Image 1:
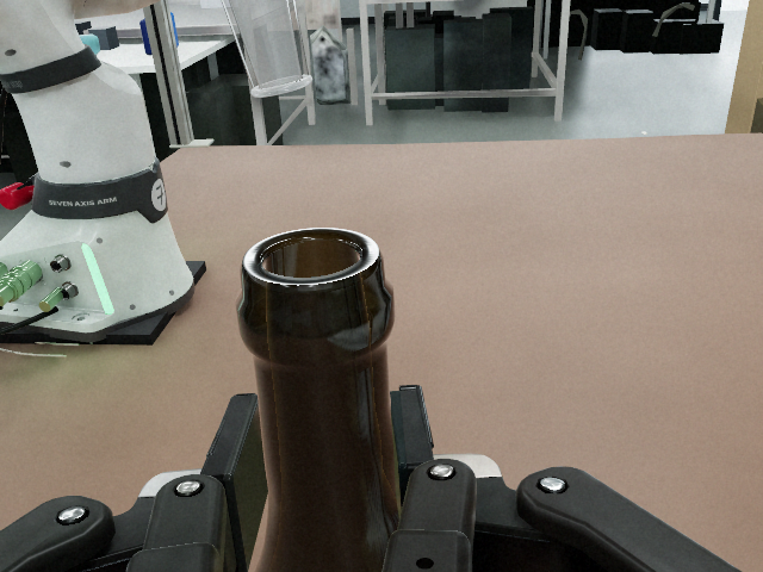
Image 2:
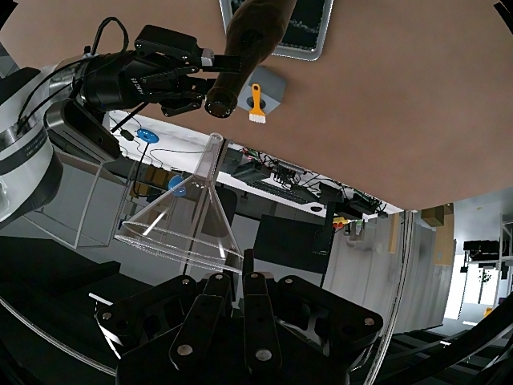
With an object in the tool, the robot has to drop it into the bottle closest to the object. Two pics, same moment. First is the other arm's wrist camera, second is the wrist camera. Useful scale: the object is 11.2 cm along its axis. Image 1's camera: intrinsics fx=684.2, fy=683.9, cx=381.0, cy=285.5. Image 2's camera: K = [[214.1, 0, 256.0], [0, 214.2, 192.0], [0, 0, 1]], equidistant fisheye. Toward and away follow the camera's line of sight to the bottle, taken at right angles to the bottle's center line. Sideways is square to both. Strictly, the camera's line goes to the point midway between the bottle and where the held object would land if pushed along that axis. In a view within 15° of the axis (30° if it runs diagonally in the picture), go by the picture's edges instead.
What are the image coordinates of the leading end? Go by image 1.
[282, 90]
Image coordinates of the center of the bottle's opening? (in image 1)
[311, 254]
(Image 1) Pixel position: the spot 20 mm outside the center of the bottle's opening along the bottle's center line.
[301, 158]
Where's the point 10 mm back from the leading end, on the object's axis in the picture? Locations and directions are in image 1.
[268, 37]
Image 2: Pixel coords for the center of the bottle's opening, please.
[217, 110]
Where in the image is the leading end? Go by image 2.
[216, 136]
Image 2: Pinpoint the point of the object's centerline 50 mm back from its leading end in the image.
[199, 184]
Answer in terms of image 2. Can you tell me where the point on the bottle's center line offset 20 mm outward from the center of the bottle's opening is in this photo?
[210, 126]
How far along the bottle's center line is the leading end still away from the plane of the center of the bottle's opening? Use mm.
30.9 mm
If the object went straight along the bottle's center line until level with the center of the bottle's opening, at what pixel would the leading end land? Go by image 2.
[226, 110]
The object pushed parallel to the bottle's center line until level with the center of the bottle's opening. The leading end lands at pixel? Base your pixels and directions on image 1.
[299, 235]
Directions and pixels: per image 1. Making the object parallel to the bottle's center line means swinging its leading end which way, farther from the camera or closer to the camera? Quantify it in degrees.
farther, 4 deg
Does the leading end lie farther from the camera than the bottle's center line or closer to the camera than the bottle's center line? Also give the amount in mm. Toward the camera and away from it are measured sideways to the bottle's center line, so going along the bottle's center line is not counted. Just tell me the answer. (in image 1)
farther, 10.4 mm
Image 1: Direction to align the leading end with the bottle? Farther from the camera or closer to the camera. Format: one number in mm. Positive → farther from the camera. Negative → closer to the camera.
-10.4
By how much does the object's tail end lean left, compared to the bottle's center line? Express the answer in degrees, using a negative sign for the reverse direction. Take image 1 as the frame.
9
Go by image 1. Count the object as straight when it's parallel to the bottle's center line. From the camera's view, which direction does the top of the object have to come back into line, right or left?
Right
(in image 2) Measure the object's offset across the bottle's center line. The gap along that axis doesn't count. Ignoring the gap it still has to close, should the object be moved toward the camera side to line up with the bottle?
No
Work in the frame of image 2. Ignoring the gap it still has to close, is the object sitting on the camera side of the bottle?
Yes
